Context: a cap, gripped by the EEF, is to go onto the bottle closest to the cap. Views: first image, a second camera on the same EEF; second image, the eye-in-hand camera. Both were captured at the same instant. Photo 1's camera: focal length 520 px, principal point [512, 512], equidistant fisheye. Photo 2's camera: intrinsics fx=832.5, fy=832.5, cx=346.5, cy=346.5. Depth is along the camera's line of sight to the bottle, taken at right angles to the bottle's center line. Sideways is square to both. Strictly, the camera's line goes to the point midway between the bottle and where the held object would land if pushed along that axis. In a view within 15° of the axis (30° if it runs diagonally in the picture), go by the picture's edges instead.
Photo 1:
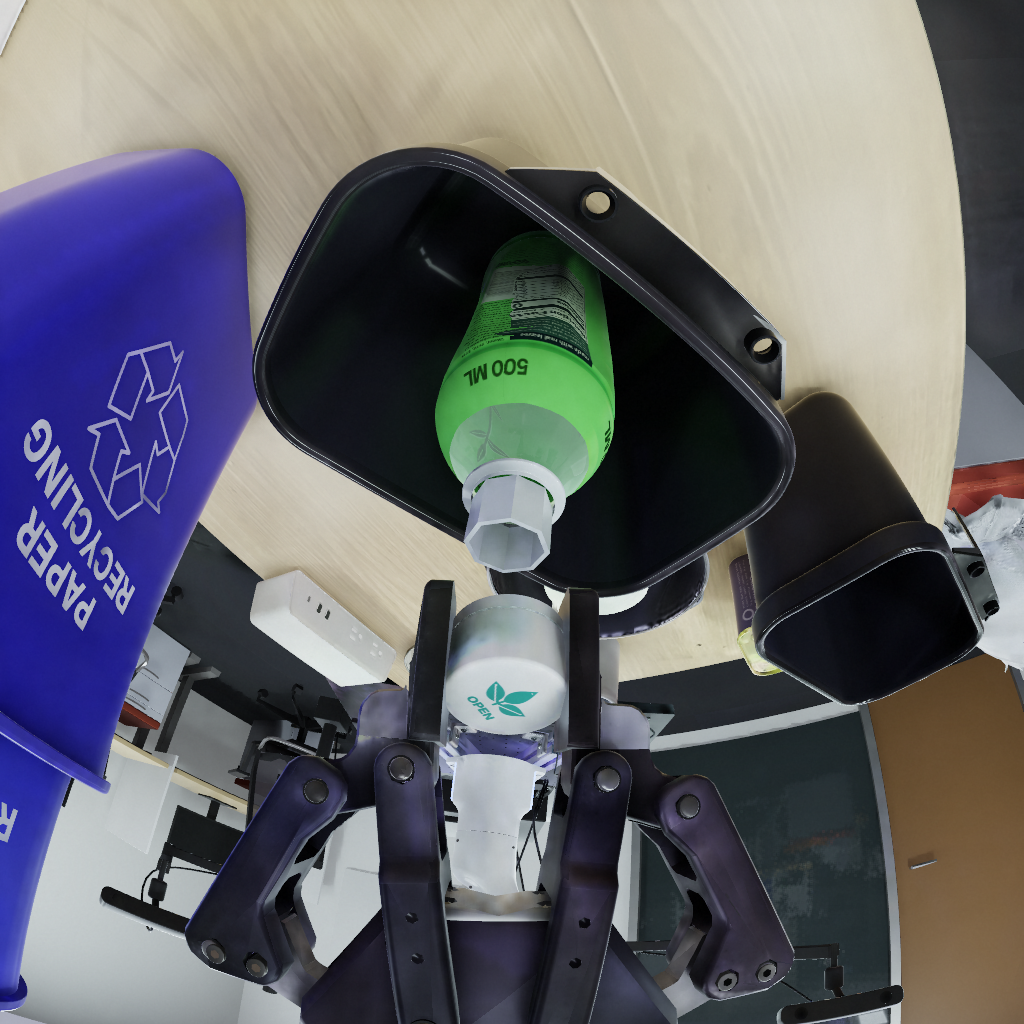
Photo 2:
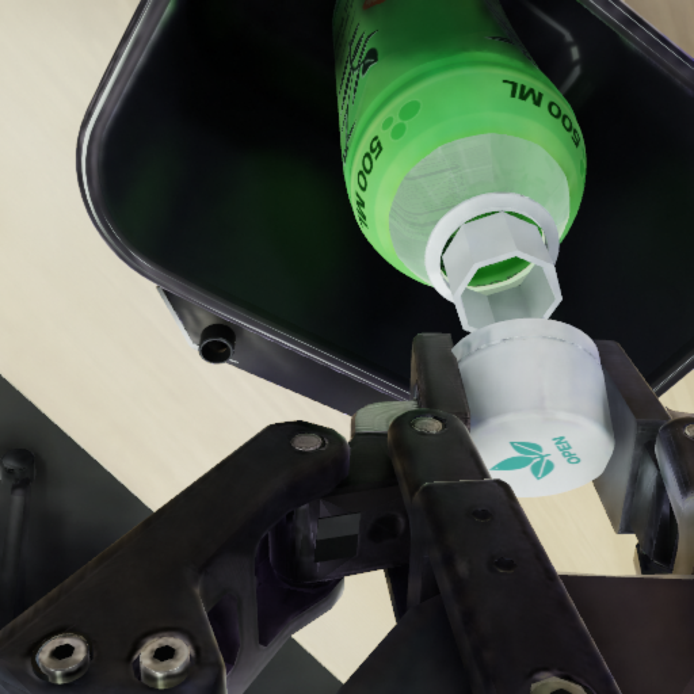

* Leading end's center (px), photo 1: [507, 636]
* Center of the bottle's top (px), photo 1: [506, 547]
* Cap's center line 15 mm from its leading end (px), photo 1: [506, 682]
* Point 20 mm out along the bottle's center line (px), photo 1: [498, 606]
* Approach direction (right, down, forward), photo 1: [0.10, -0.72, 0.69]
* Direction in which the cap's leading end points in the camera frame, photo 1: [0.01, -0.54, 0.84]
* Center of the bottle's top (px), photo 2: [507, 298]
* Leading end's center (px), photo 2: [519, 366]
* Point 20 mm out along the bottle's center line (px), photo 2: [526, 354]
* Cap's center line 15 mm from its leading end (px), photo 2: [527, 432]
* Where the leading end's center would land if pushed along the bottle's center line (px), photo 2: [494, 288]
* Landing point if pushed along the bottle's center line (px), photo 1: [517, 554]
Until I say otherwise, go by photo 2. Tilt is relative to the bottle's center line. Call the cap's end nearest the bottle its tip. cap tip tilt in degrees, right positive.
9
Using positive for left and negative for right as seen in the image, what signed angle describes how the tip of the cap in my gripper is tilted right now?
-9°
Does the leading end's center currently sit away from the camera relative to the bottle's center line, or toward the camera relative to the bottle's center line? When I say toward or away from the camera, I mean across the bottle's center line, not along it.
Toward
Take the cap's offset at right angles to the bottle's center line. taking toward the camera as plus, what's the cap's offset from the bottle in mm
+4 mm
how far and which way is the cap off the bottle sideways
2 mm left
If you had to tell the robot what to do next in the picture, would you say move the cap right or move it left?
I'd say move it right.
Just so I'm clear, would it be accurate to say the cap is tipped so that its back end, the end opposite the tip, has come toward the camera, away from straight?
No
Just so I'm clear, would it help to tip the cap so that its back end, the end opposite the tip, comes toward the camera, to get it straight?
Yes
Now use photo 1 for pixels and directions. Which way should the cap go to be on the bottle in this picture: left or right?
left
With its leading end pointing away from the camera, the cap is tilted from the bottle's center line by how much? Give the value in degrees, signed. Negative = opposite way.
14
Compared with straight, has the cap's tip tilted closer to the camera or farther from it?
Farther from the camera.
